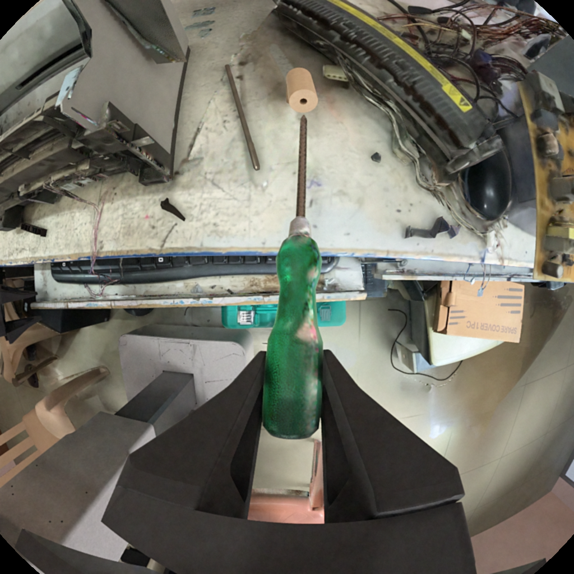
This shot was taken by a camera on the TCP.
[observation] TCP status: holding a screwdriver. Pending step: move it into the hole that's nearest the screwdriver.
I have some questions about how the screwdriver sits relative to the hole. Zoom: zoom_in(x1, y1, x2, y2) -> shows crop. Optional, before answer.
zoom_in(260, 70, 360, 170)
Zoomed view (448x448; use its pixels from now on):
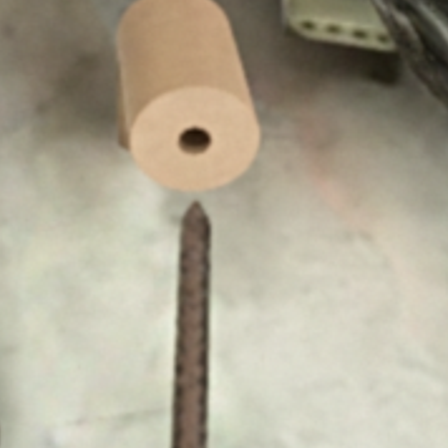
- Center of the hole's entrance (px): (194, 141)
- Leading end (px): (195, 204)
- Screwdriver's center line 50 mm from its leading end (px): (190, 417)
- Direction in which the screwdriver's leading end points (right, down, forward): [0.05, -0.95, 0.31]
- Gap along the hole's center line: 21.5 mm
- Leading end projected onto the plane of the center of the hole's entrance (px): (184, 138)
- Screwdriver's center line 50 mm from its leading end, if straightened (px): (229, 413)

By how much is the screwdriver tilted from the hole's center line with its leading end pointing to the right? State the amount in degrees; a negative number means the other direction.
5.8

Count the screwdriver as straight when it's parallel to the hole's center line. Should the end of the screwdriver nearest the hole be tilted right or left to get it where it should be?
left
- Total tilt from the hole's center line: 5.8°
